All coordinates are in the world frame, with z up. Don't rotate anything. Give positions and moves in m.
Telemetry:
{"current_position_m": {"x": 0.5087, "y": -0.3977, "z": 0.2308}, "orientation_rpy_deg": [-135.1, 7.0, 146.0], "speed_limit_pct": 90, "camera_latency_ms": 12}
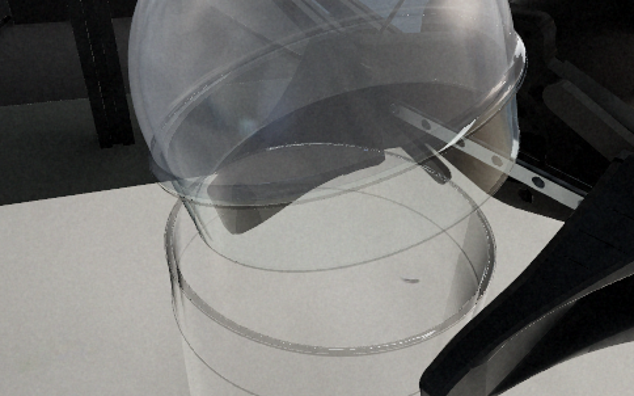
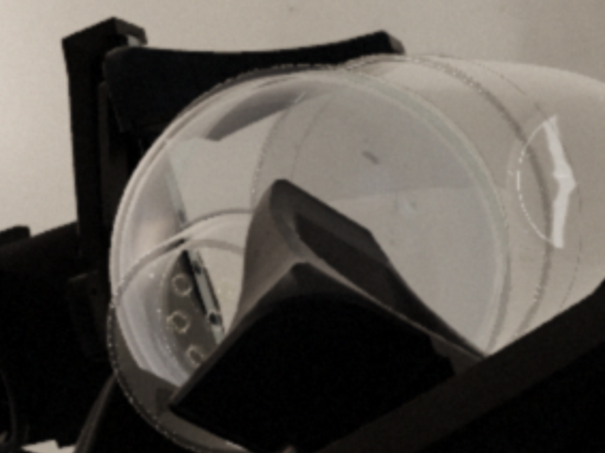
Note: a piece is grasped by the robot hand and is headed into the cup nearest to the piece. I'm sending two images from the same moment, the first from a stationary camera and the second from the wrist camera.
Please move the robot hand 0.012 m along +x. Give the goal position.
{"x": 0.5207, "y": -0.3977, "z": 0.2308}
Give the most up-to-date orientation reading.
[-135.1, 7.0, 146.0]
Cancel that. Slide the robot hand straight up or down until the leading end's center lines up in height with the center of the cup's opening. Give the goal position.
{"x": 0.5087, "y": -0.3977, "z": 0.2119}
